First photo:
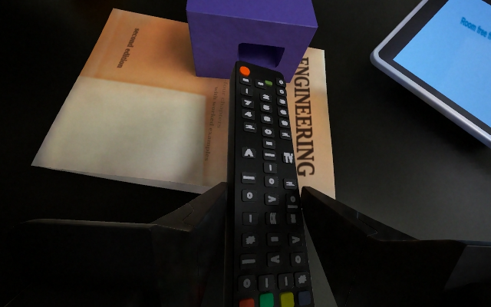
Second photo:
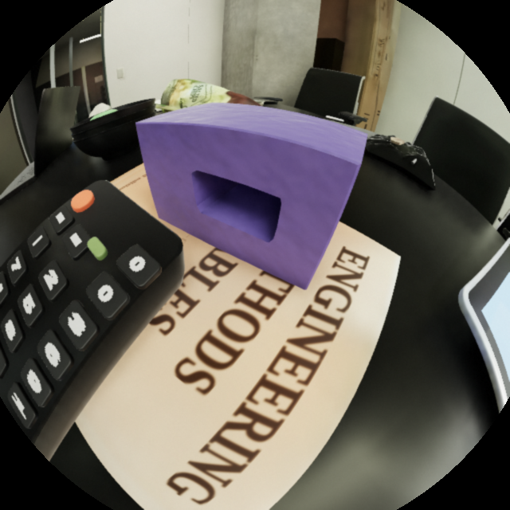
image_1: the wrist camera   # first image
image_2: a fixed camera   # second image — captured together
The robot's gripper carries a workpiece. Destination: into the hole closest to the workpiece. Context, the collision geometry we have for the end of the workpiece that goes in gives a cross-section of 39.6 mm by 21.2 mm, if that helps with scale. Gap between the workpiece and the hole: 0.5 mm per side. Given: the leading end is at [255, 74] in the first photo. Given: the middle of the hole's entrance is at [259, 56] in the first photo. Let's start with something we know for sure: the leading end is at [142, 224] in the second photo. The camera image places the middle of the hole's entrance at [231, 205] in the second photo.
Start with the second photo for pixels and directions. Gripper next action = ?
Turn the workpiece 13.4 degrees counterclockwise, as seen from its tail end. Move the workpiece 13.2 mm down in the image and 2.7 mm away from the camera. Then slide it straight in.
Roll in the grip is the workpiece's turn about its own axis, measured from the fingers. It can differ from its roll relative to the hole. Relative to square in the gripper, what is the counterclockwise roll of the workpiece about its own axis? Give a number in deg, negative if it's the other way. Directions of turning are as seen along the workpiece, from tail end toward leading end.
-20.3
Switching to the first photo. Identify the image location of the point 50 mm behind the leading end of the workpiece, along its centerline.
[258, 133]
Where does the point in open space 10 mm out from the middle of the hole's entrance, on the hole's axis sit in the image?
[260, 64]
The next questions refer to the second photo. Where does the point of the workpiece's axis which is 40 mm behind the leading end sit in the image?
[44, 324]
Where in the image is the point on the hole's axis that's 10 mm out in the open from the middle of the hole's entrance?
[215, 218]
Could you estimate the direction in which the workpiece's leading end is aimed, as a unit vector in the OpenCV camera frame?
[0.51, -0.64, 0.57]
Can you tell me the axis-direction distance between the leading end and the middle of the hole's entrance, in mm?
33.6 mm
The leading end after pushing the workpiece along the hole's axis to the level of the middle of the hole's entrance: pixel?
[215, 174]
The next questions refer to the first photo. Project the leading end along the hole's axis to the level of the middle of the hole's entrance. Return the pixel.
[254, 43]
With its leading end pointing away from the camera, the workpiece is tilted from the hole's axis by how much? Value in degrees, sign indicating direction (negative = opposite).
-0.9
